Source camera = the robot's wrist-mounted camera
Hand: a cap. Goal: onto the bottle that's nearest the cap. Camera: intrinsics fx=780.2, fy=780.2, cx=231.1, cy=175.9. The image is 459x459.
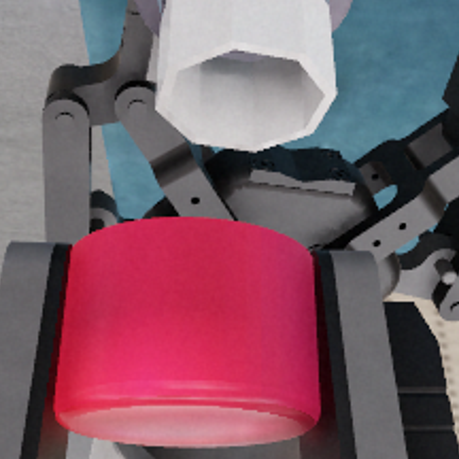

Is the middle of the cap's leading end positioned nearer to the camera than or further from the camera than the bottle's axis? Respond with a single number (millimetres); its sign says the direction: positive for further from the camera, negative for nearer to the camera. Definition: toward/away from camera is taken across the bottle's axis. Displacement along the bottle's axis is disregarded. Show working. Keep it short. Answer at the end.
Leading end at (191, 267), bottle at (244, 101)
Gap along the axis ≈ 23.1 mm
Pushed straight on, it lands at (196, 115)
Its miss has a component of 13.9 px further from the camera
Scale that way ≈ 4.39 px/mm
Offset = 13.9 / 4.39 = 3.2 mm
Answer: +3.2
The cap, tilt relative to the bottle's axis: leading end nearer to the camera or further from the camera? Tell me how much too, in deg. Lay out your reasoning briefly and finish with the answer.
If it were straight, the cap would be seen about 65° from end-on
It's seen about 69° from end-on
Its back end leans 69 - 65 = 4° further from the camera, so its leading end points nearer to the camera
Answer: Nearer, 4°
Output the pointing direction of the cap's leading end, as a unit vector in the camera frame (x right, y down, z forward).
[0.01, -0.89, 0.46]
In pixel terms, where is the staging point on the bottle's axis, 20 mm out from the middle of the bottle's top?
(246, 233)
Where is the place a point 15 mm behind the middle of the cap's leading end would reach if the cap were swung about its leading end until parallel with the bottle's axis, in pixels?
(188, 389)
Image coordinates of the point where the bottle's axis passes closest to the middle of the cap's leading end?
(246, 256)
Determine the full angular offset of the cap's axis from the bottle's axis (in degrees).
4°
